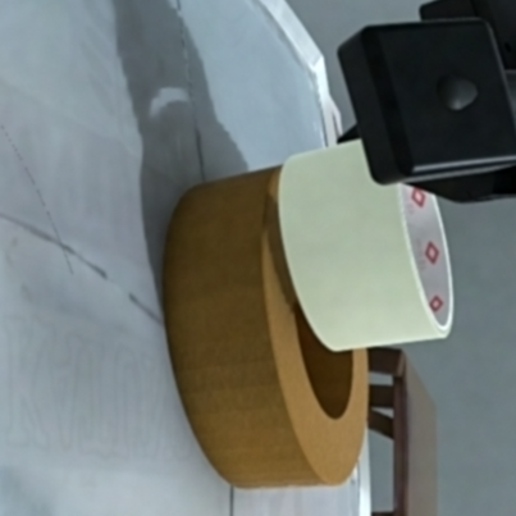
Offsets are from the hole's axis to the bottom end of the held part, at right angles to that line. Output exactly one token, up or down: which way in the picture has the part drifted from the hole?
up

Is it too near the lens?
Yes

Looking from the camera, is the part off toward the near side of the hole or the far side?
Near side

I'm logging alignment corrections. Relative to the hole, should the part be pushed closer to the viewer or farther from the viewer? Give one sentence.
It should be pushed farther from the viewer.

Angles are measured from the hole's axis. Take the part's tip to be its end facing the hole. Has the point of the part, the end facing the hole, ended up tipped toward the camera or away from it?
Away from it

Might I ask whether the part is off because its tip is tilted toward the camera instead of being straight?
No

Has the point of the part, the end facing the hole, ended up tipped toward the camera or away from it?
Away from it
